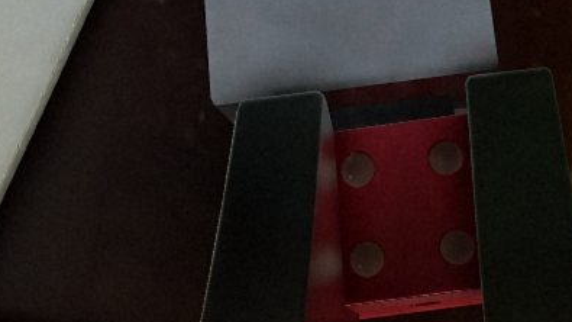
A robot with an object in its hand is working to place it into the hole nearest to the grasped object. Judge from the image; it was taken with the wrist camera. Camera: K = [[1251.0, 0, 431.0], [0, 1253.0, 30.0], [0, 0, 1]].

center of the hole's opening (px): (374, 124)
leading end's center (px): (405, 139)
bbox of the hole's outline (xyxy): [280, 94, 459, 151]
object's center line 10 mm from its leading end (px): (418, 249)
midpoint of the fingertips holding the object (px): (409, 168)
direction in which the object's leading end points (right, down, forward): [-0.12, -0.95, 0.30]
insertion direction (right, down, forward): [-0.11, -0.95, 0.30]
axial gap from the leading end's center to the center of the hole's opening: 3.9 mm
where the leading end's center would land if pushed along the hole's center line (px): (400, 97)
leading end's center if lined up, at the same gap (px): (378, 163)
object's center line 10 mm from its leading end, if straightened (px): (417, 249)
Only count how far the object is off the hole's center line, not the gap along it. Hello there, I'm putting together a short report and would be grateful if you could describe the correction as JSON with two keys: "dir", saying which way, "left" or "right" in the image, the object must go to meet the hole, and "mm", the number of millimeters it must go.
{"dir": "left", "mm": 2.7}
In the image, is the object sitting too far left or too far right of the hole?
Right
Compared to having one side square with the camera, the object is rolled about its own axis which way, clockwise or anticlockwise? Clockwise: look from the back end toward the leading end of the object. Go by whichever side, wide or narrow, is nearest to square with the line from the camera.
anticlockwise
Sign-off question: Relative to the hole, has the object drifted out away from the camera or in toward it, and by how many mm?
In toward the camera, 9.3 mm
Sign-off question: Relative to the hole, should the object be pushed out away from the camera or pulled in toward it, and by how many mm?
Out away from the camera, 9.3 mm
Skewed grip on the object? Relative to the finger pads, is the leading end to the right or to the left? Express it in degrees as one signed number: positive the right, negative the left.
-2
